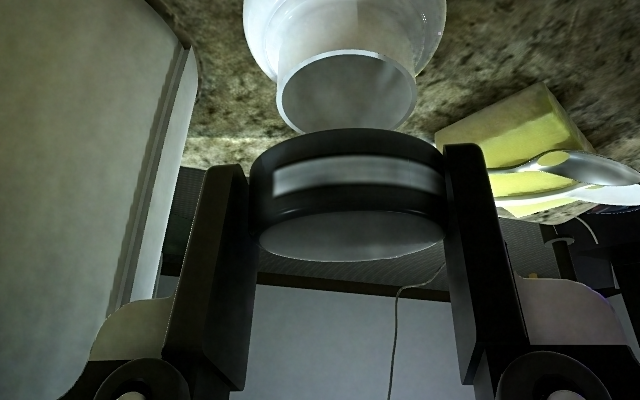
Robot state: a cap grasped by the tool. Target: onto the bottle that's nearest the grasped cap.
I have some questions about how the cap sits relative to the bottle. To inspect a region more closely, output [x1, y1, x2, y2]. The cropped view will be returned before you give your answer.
[160, 0, 500, 340]
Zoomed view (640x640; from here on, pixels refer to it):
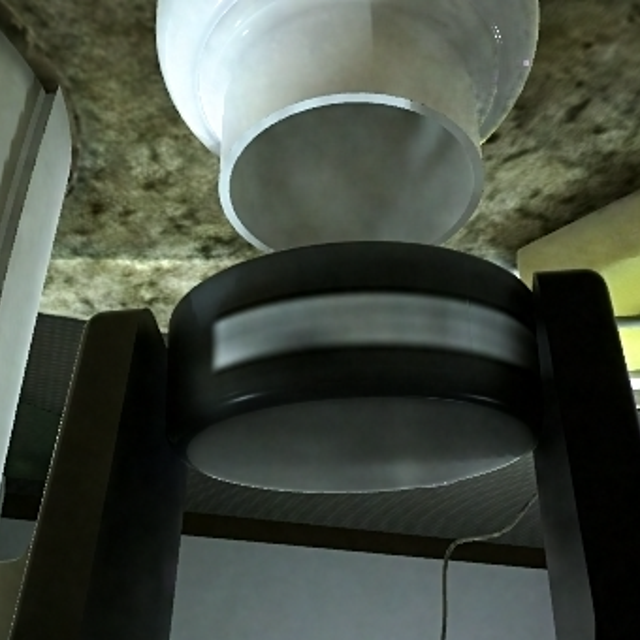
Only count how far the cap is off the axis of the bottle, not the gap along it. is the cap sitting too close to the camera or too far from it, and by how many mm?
too far from the camera, 2 mm
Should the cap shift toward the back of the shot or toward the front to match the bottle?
Toward the front
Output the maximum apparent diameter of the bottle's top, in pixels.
265 px
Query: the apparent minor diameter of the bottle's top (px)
178 px
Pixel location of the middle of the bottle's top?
[350, 194]
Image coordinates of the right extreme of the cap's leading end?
[534, 321]
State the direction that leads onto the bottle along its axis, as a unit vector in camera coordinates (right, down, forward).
[0.00, -0.88, 0.47]
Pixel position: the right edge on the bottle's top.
[485, 188]
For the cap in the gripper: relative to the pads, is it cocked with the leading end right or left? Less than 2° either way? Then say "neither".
neither
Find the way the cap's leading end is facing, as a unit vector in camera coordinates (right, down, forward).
[-0.02, -0.93, 0.36]
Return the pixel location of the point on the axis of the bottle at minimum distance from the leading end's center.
[355, 322]
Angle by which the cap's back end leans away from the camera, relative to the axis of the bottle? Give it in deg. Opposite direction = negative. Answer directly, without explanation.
7
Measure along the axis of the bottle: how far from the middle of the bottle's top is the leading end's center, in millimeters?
18 mm
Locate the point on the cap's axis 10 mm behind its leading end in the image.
[355, 415]
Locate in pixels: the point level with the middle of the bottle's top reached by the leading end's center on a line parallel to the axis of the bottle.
[347, 203]
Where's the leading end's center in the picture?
[351, 330]
